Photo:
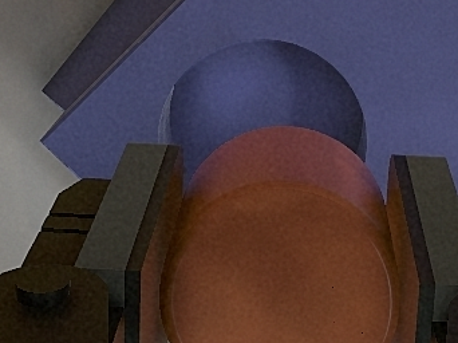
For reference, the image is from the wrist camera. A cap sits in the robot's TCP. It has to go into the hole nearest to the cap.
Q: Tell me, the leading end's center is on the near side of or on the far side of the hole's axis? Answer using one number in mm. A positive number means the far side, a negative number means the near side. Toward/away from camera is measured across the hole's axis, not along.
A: +3
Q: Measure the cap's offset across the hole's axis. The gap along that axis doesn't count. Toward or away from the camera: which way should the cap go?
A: Toward the camera
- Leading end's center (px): (283, 227)
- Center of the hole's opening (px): (262, 142)
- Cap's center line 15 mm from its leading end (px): (281, 270)
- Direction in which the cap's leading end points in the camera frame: [0.00, -0.15, 0.99]
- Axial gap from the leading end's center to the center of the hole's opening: 31 mm
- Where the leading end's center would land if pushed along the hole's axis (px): (288, 161)
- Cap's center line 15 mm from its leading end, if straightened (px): (280, 269)
